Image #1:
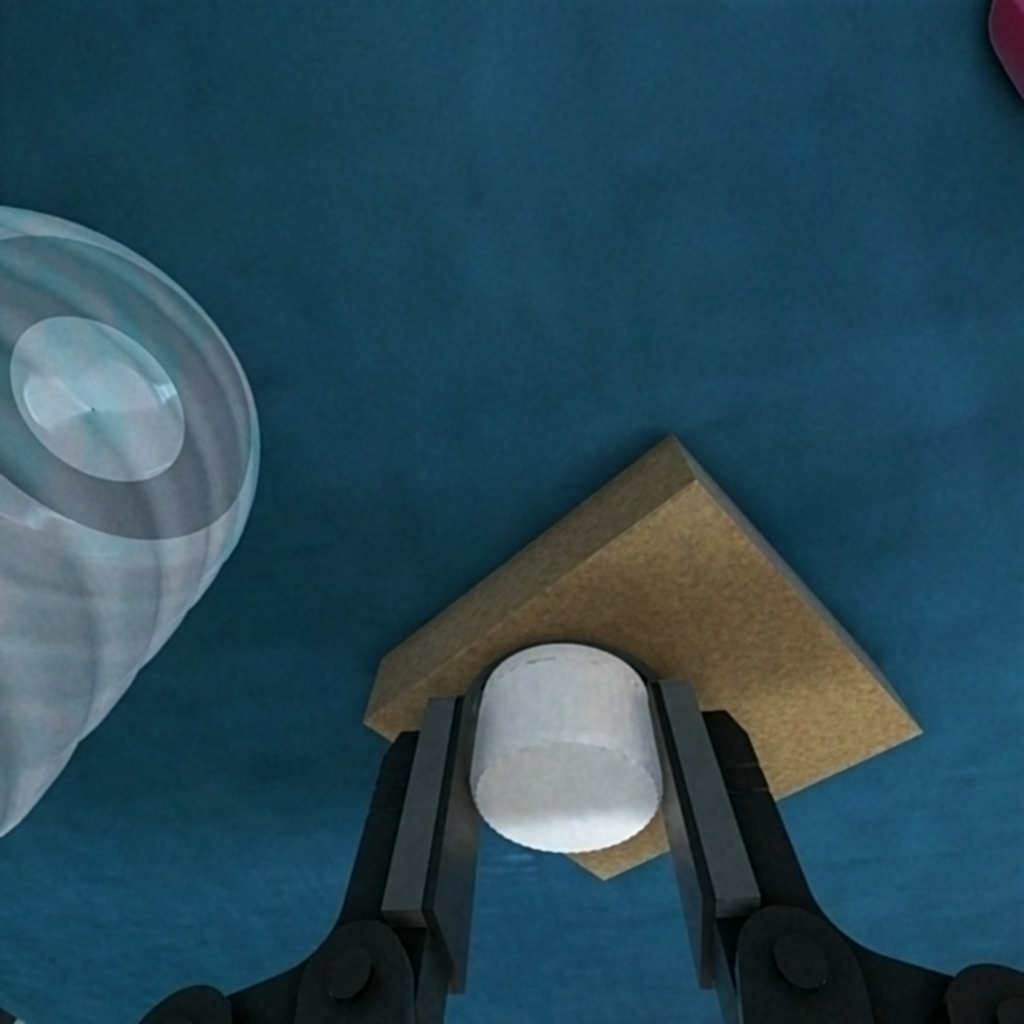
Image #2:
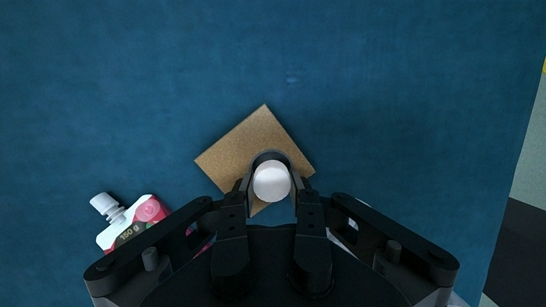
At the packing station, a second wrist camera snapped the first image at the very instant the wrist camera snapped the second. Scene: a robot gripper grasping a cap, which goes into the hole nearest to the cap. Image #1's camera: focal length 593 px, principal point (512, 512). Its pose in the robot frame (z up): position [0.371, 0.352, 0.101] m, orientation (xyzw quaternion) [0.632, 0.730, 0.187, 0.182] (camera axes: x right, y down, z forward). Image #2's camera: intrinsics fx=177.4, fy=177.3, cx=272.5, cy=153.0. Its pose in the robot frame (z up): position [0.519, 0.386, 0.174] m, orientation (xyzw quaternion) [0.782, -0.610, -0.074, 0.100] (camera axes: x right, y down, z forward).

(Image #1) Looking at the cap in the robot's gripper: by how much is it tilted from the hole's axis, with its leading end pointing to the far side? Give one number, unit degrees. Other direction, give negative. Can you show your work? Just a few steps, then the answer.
If it were straight, the cap would be seen about 48° from end-on
It's seen about 49° from end-on
Its rear end leans 49 - 48 = 1° to the far side, so its leading end points to the near side
Answer: -1
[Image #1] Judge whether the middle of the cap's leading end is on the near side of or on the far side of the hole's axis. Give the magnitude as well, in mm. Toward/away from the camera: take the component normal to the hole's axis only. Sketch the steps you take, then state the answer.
Image #1: leading end at (563, 704), hole at (565, 719)
Image #2: leading end at (271, 176), hole at (271, 170)
Let g be the gap along the axis, d the offset away from image #1's camera, and s the offset to the right in image #1
s ≈ -0.3 mm
In image #1 it looks -2.7 mm out along the axis: 0.76 g + 0.65 d = -2.7
In image #2 it looks 5.0 mm out along the axis: 0.34 g - 0.94 d - 0.01 s = 5.0
Solving: g = 0.8 mm, d = -5.0 mm
Answer: 5.0 mm to the near side
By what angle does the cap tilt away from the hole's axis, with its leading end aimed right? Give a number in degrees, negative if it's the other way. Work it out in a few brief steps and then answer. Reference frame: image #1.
Leading end at (563, 704)
20 mm back along its center line: (567, 800)
If it were straight, that would be at (568, 799)
The difference has a component of 1.6 px left
At about 6.06 px/mm, that's 1.6 / 6.06 = 0.3 mm
Its rear end leans asin(0.3 / 20) = 1° that way, so its leading end points right
Answer: +1
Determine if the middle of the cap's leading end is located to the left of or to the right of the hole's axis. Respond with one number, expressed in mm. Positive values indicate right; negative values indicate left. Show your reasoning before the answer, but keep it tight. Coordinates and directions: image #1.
Leading end at (563, 704), hole at (565, 719)
Gap along the axis ≈ 0.8 mm
Pushed straight in, it lands at (563, 701)
Its miss has a component of 1.8 px left
Scale that way ≈ 5.07 px/mm
Offset = 1.8 / 5.07 = 0.4 mm
Answer: -0.4
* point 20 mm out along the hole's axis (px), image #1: (571, 813)
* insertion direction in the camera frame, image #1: [0.03, -0.50, 0.86]
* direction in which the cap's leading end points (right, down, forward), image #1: [0.04, -0.51, 0.86]
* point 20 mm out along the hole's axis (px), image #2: (271, 179)
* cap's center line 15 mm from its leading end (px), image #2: (271, 182)
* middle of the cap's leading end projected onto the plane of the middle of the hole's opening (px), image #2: (271, 175)
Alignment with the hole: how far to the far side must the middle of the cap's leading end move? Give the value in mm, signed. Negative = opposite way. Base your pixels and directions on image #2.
-5.1
